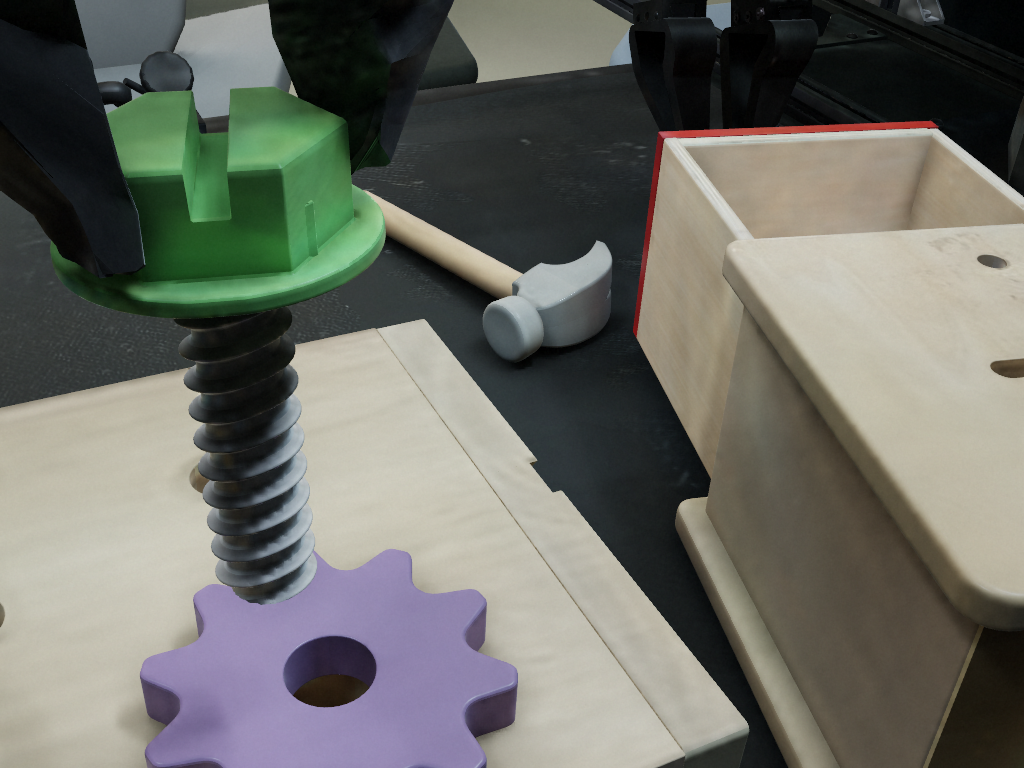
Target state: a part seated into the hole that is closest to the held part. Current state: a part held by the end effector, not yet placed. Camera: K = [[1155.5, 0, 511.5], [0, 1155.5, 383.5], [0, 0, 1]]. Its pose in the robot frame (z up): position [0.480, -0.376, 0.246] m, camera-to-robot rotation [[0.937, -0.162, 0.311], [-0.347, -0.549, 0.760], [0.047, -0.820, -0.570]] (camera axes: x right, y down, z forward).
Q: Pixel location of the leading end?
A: [273, 575]
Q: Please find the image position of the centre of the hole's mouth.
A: [330, 669]
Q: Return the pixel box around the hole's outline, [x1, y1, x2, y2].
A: [283, 635, 376, 706]
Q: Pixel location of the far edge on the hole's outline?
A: [326, 635]
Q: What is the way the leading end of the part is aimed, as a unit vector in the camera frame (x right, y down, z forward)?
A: [-0.01, 0.85, 0.53]
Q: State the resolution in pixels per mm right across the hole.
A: 7.1
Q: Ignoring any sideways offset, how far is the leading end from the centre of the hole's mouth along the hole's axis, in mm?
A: 24.3 mm
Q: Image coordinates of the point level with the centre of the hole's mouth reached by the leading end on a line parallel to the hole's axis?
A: [286, 701]
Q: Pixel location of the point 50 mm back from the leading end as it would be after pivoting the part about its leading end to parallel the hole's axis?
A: [239, 221]
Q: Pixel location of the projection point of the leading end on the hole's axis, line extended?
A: [322, 544]
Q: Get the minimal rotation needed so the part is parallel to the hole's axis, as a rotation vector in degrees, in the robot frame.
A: [3, 1, 0]
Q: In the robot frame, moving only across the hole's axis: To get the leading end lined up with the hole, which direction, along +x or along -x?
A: +x
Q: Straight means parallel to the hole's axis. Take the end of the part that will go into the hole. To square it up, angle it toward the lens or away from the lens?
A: Away from the lens
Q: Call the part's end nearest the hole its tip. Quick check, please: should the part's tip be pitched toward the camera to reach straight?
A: No
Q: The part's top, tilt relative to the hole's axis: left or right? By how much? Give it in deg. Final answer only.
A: left, 1°
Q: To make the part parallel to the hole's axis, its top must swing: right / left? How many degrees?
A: right, 1°
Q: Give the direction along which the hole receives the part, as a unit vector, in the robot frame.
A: [0.00, 0.00, -1.00]
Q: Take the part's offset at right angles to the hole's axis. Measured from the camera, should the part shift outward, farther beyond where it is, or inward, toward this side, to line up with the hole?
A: Outward
